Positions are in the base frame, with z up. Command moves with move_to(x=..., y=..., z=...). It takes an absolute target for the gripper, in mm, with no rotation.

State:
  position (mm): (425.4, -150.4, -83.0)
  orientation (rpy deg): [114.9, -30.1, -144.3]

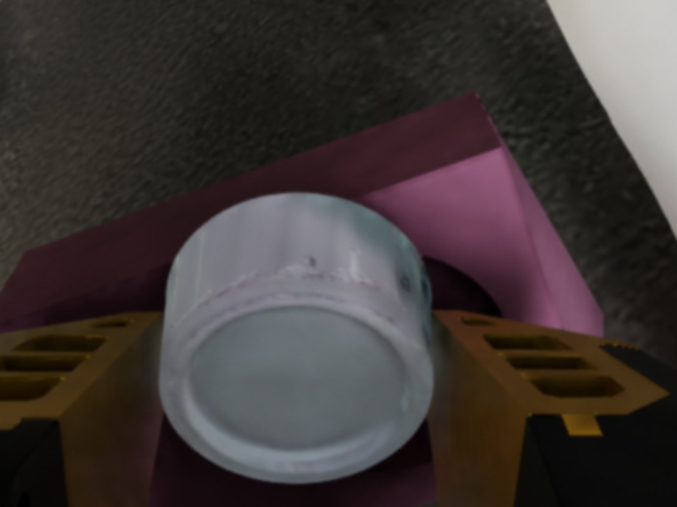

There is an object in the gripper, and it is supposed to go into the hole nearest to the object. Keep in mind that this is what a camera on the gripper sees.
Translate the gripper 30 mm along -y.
move_to(x=425.4, y=-180.4, z=-83.0)
